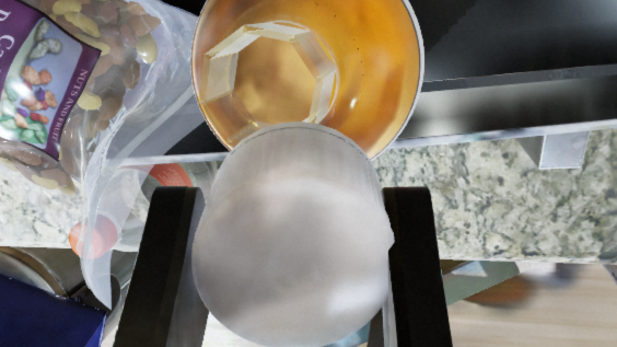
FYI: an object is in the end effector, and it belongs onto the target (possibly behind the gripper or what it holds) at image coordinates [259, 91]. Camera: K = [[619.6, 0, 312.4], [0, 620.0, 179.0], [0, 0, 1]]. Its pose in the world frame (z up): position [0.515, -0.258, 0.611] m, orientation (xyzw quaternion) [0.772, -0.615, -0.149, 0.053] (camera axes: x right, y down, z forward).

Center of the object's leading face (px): (296, 202)
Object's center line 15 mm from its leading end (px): (292, 240)
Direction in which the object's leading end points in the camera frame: [0.02, -0.37, 0.93]
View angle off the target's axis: 16 degrees
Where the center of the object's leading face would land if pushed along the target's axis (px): (308, 182)
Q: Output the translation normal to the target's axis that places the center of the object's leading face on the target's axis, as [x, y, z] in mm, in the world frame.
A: [15.7, 13.2, 0.0]
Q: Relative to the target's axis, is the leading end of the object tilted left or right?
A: Left
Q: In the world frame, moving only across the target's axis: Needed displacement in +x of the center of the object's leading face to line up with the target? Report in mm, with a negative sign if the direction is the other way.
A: 15.7
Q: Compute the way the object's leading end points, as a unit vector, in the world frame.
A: [0.08, 0.17, -0.98]
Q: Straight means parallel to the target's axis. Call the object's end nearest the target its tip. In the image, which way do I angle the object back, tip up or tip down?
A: Tip down
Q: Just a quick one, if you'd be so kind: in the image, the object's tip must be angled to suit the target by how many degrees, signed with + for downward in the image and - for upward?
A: +6°
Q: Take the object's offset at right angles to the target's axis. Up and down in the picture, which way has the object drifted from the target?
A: Down
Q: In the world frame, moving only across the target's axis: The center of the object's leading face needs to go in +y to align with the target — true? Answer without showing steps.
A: Yes
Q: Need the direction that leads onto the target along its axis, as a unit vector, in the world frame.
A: [0.00, 0.00, -1.00]
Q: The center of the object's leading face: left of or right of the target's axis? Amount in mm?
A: 9.8 mm right
